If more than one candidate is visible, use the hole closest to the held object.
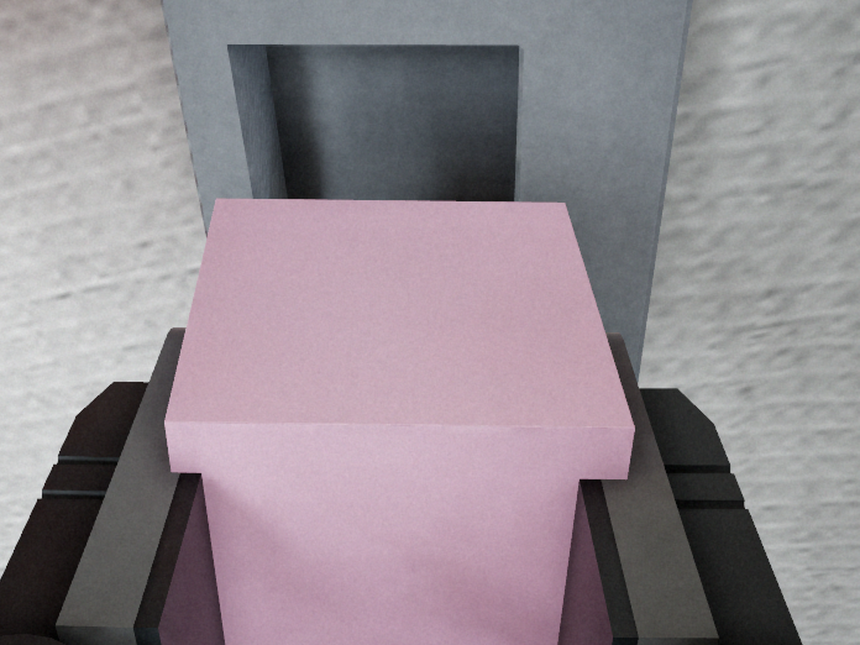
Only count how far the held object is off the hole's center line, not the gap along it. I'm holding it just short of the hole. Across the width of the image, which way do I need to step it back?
To the left.

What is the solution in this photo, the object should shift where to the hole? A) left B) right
A

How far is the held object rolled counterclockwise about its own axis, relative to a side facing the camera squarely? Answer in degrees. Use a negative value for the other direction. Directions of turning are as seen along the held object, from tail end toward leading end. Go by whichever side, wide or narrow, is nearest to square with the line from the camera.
2

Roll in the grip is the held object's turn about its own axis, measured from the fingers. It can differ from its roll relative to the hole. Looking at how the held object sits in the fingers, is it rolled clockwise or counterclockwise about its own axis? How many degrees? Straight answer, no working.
counterclockwise, 1 degree

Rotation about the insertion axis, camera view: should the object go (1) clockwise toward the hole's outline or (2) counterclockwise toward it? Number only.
2

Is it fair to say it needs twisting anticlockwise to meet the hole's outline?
Yes

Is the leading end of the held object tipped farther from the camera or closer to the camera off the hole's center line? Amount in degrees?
farther, 6 degrees

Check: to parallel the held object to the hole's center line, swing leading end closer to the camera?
yes

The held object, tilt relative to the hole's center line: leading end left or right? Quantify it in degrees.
left, 3 degrees

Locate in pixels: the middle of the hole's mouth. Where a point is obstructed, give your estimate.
[382, 174]

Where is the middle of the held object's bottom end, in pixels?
[394, 344]

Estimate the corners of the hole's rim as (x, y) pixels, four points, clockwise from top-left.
[227, 44], [525, 40], [516, 287], [264, 284]

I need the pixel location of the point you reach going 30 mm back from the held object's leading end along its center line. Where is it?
[388, 547]

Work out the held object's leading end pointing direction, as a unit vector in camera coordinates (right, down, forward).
[0.02, -0.56, 0.83]

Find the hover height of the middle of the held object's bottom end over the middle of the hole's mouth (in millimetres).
34.9 mm

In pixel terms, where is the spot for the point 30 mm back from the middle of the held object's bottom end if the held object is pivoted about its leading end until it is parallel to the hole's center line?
[368, 568]

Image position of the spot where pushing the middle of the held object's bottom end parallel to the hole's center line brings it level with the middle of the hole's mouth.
[413, 178]
